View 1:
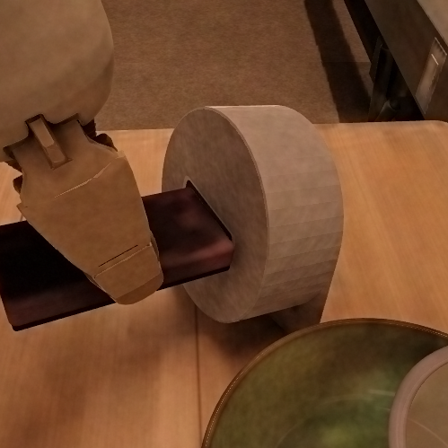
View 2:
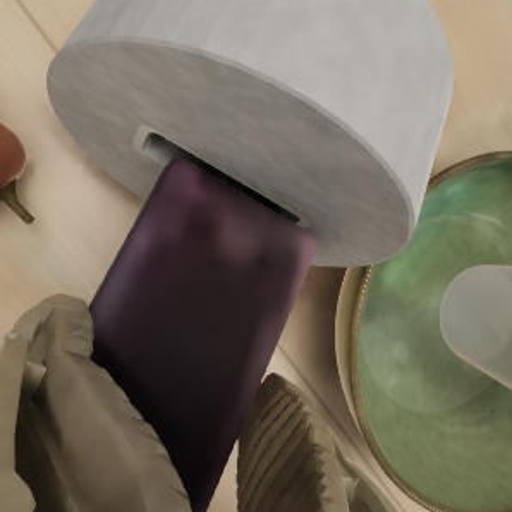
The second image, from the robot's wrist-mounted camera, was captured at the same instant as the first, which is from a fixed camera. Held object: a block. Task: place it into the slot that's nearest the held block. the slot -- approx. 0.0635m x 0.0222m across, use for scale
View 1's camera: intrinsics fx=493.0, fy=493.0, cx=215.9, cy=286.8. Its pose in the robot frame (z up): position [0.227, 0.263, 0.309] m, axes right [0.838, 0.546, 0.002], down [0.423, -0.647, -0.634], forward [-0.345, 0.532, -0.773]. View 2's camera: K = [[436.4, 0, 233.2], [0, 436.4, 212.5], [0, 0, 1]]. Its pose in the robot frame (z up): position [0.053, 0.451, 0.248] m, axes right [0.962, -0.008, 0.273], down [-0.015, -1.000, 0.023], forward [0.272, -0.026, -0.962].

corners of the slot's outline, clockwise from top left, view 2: (150, 129), (304, 220), (276, 229), (138, 150)
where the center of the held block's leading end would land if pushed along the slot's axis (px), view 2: (246, 196)
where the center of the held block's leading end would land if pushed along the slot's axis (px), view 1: (213, 226)
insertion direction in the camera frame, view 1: [0.86, -0.19, 0.47]
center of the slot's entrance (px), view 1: (205, 219)
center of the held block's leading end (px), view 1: (211, 226)
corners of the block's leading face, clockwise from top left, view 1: (191, 185), (237, 246), (232, 270), (189, 209)
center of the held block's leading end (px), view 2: (244, 200)
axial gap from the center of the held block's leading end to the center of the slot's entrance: 2 mm
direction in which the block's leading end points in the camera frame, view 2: [0.42, -0.87, 0.24]
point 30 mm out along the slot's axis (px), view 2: (186, 256)
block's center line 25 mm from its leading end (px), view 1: (175, 235)
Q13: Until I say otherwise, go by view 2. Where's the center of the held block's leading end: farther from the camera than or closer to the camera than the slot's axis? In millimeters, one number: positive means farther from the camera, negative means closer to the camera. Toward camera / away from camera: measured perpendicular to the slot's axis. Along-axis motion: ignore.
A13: 0
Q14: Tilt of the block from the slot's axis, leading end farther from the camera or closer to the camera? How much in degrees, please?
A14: 6.0° closer
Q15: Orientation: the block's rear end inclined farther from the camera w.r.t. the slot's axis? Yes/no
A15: yes
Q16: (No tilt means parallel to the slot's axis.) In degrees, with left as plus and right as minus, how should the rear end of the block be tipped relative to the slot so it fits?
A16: -1.5°
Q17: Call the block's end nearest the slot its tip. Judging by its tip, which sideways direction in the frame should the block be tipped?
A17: Left
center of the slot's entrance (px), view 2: (220, 185)
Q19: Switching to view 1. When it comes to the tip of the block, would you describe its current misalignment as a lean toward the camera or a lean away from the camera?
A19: Toward
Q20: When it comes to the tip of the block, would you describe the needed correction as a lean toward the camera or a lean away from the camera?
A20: Away
